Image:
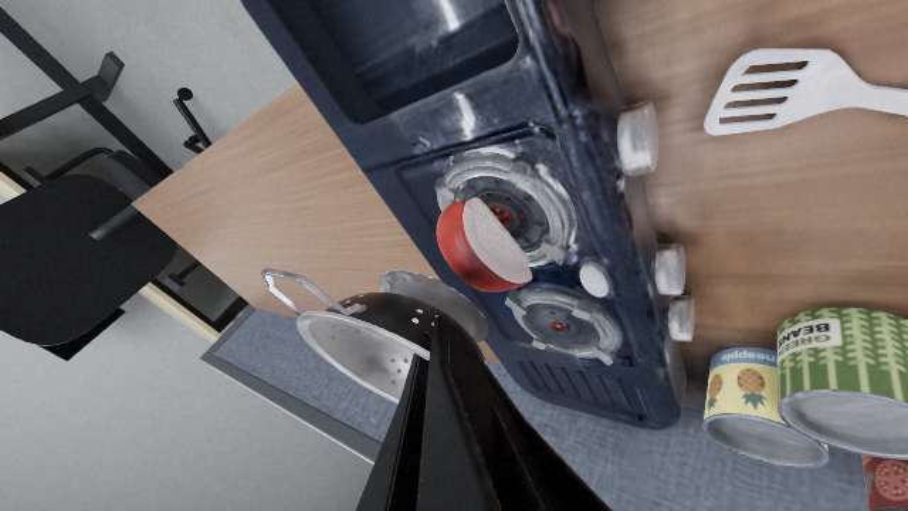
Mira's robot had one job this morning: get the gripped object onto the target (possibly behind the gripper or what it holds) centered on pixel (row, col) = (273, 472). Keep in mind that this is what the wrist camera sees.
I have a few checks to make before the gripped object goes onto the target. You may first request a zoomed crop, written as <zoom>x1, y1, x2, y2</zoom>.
<zoom>350, 220, 560, 430</zoom>
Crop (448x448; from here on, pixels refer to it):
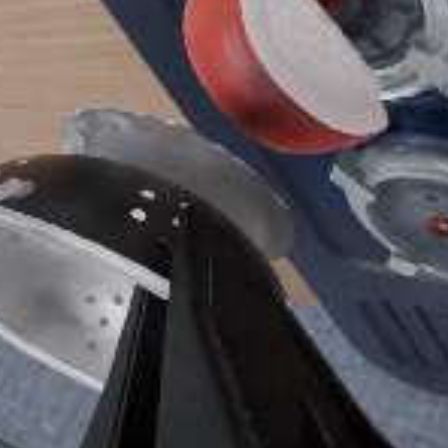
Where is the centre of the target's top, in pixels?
[260, 113]
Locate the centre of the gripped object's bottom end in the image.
[174, 189]
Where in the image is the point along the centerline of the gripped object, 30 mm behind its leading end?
[115, 303]
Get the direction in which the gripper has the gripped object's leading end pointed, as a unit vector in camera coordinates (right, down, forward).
[0.39, -0.74, 0.55]
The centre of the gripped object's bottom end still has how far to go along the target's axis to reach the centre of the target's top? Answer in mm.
25.4 mm
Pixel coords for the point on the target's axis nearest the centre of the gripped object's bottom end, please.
[211, 196]
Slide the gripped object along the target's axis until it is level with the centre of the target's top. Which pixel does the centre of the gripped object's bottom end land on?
[224, 109]
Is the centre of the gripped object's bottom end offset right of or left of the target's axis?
left
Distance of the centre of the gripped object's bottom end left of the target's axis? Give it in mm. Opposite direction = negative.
8.1
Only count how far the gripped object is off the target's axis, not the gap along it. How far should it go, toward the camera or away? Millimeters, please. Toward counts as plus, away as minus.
+7.5 mm
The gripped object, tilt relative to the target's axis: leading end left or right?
left
